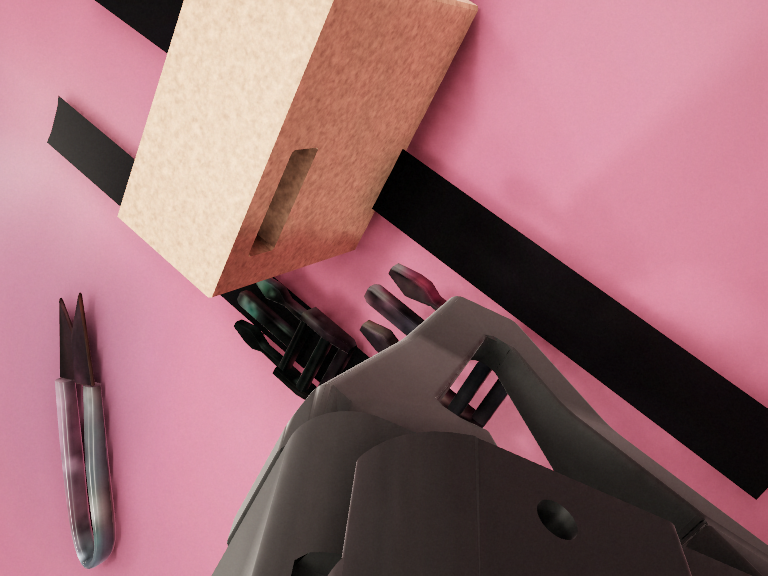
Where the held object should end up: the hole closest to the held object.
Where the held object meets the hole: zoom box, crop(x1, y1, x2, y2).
crop(190, 100, 580, 490)
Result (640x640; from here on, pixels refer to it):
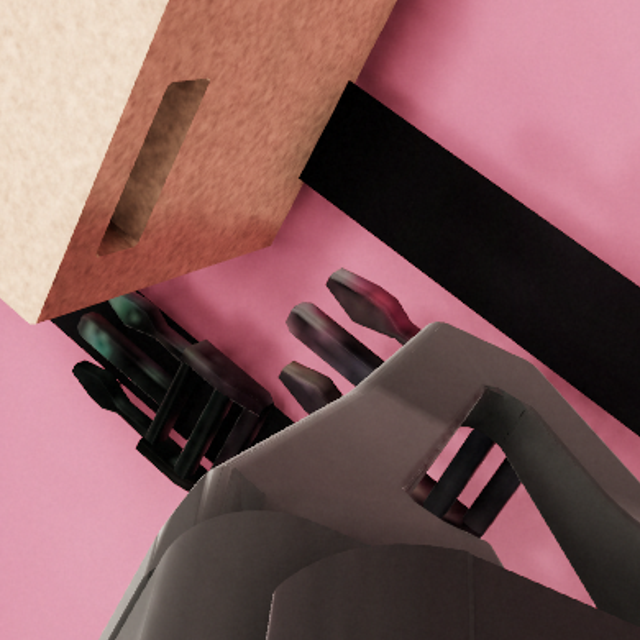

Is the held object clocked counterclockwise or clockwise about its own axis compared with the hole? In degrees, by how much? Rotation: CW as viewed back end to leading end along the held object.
counterclockwise, 7 deg

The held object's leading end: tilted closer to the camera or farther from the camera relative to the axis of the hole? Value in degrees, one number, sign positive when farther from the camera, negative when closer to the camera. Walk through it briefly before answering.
Leading end at x=294, y=312
30 mm back along its center line: x=476, y=461
If it were straight, that would be at x=477, y=460
The difference has a component of 0.6 px farther from the camera
At about 0.98 px/mm, that's 0.6 / 0.98 = 0.6 mm
Its back end leans asin(0.6 / 30) = 1° that way, so its leading end points closer to the camera
Answer: -1

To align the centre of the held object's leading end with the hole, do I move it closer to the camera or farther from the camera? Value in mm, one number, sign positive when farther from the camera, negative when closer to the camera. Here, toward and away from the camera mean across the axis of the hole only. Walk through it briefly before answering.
Leading end at x=294, y=312, hole at x=151, y=169
Gap along the axis ≈ 18.1 mm
Pushed straight in, it lands at x=194, y=231
Its miss has a component of 71.2 px farther from the camera
Scale that way ≈ 3.53 px/mm
Offset = 71.2 / 3.53 = 20.2 mm
Answer: -20.2

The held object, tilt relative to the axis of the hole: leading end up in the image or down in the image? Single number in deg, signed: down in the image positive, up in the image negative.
0

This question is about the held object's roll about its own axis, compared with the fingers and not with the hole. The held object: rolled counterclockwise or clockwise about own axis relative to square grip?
counterclockwise
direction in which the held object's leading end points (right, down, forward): [-0.75, -0.60, 0.28]
